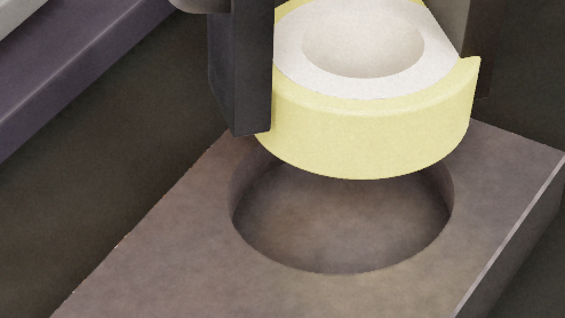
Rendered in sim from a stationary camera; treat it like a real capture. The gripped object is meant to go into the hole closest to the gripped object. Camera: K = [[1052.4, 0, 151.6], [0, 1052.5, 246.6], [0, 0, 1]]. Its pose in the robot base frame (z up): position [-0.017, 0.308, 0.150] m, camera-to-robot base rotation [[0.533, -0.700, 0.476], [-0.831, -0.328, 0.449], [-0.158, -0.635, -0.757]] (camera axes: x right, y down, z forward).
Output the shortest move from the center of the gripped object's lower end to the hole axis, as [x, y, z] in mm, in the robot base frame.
[-10.4, -0.9, 0.0]

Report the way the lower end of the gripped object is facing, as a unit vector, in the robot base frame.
[-0.07, 0.03, -1.00]

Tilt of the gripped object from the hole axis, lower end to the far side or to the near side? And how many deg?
near side, 3°

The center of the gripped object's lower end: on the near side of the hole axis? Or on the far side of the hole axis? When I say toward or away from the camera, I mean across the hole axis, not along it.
far side

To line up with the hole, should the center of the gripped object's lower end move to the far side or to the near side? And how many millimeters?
near side, 10 mm

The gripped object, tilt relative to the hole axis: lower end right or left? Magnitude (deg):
left, 3°

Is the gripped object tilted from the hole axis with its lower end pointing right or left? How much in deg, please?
left, 3°

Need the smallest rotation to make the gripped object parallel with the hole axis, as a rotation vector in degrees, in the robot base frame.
[-1, -4, 0]

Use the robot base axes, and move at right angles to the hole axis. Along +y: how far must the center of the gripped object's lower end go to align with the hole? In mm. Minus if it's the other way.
-1

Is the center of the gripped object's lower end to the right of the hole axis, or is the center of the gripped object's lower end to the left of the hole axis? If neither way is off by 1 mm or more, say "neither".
right

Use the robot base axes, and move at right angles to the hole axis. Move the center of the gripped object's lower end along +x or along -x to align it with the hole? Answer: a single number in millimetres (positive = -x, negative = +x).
10

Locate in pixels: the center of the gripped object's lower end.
[355, 112]

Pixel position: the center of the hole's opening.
[338, 192]

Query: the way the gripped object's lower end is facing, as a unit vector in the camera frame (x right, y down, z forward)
[0.10, 0.68, 0.73]

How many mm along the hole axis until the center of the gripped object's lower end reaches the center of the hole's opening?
13 mm

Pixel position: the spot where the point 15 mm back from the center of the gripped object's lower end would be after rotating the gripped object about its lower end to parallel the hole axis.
[355, 53]

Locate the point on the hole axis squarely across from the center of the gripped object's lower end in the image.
[336, 148]

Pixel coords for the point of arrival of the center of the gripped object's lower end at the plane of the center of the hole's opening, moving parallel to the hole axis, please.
[356, 157]
